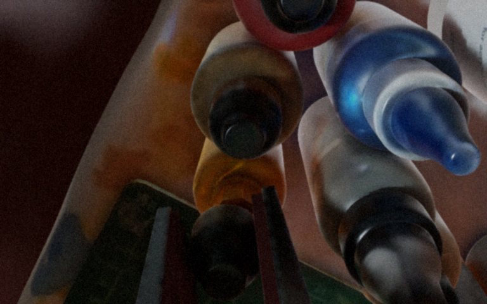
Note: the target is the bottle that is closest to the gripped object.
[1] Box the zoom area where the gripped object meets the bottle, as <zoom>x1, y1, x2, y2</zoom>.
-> <zoom>170, 144, 330, 304</zoom>
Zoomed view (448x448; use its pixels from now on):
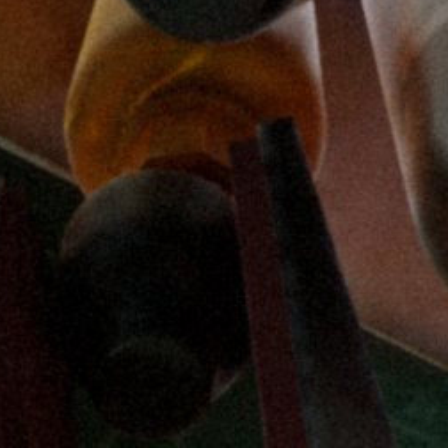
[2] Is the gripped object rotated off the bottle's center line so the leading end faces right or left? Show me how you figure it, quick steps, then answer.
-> Leading end at (159, 258)
20 mm back along its center line: (155, 361)
If it were straight, that would be at (145, 369)
The difference has a component of 9.0 px right
At about 11.59 px/mm, that's 9.0 / 11.59 = 0.8 mm
Its tail end leans asin(0.8 / 20) = 2° that way, so its leading end points left
Answer: left
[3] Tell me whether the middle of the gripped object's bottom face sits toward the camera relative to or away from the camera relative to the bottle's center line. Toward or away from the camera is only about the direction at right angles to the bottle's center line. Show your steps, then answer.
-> Leading end at (159, 258), bottle at (187, 214)
Gap along the axis ≈ 11.4 mm
Pushed straight on, it lands at (165, 205)
Its miss has a component of 6.5 px toward the camera
Scale that way ≈ 8.54 px/mm
Offset = 6.5 / 8.54 = 0.8 mm
Answer: toward
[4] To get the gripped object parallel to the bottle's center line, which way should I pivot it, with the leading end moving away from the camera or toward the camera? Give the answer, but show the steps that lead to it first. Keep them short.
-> Leading end at (159, 258)
20 mm back along its center line: (155, 361)
If it were straight, that would be at (145, 369)
The difference has a component of 8.9 px toward the camera
At about 9.97 px/mm, that's 8.9 / 9.97 = 0.9 mm
Its tail end leans asin(0.9 / 20) = 3° that way, so its leading end points away from the camera
Answer: toward
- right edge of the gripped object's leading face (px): (257, 266)
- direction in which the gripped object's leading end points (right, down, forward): [-0.01, -0.31, 0.95]
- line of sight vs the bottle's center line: 27 degrees
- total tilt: 3 degrees
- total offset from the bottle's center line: 2.4 mm
